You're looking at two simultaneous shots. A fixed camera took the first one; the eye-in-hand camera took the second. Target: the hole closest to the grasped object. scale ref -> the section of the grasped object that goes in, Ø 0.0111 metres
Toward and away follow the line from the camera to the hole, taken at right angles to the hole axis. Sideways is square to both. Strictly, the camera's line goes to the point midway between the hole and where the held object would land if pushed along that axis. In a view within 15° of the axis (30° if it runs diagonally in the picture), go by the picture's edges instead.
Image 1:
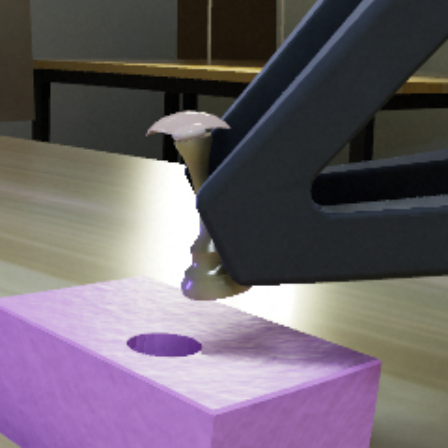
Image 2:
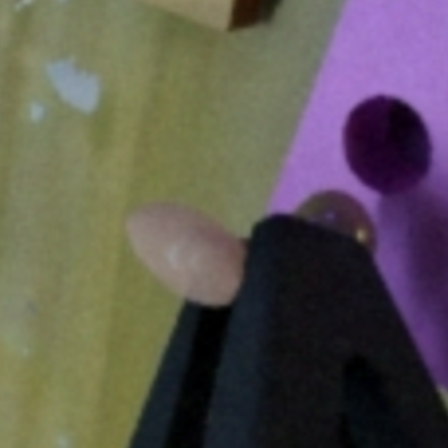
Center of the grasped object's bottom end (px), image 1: (219, 288)
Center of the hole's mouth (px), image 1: (164, 344)
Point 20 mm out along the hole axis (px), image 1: (172, 216)
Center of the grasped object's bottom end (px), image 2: (337, 240)
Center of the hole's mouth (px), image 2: (386, 145)
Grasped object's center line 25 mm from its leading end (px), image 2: (182, 255)
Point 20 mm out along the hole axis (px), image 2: (295, 186)
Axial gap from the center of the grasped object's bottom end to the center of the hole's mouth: 10.5 mm
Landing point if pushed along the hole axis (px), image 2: (382, 216)
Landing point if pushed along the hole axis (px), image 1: (214, 356)
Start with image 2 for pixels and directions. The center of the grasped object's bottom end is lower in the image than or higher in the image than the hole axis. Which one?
Lower
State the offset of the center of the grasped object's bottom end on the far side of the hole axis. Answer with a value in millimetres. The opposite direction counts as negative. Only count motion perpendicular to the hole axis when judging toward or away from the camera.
4.8
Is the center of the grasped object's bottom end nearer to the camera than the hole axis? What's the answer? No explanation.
No
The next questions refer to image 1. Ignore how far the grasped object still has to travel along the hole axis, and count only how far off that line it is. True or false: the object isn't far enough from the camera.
True
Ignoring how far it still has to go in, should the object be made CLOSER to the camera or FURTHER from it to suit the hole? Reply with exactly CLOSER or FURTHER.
FURTHER
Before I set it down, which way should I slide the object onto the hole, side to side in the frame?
Left
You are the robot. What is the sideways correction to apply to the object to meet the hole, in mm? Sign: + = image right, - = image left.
-7.7 mm
